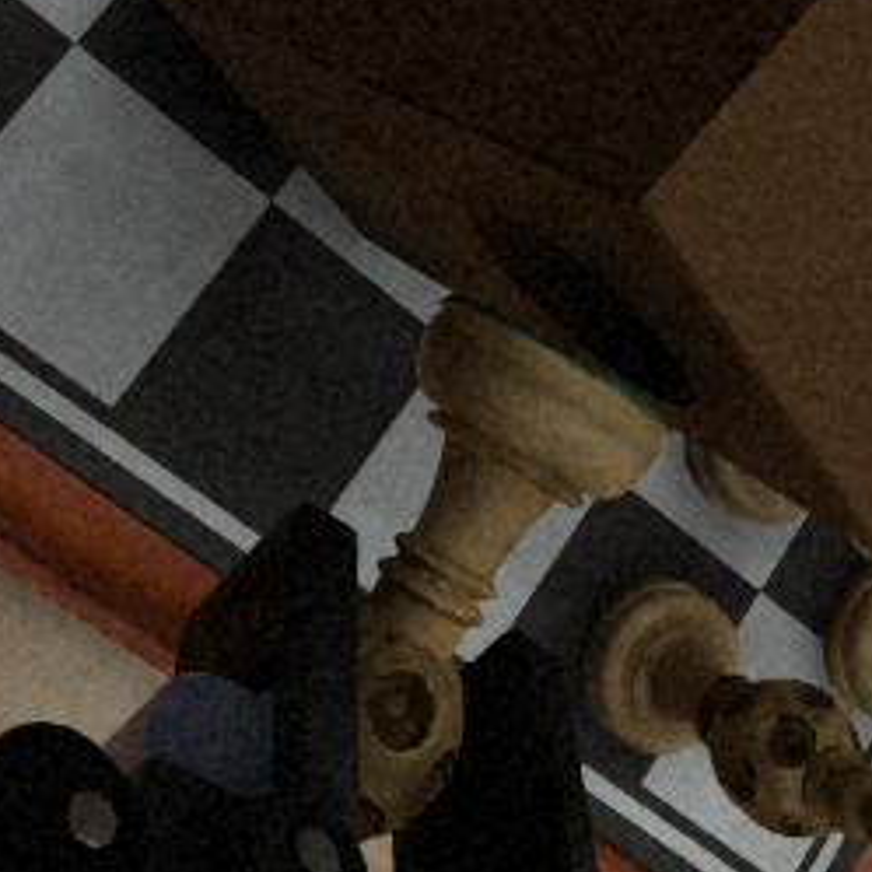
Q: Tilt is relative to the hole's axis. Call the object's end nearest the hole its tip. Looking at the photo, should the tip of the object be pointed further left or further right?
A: It should be pointed further right.
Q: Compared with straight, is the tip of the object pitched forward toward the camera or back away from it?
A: The tip is pitched forward toward the camera.
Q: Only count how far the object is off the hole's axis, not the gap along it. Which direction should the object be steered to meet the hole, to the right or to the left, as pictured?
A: It should be steered to the left.
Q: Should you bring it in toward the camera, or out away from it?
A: Out away from it
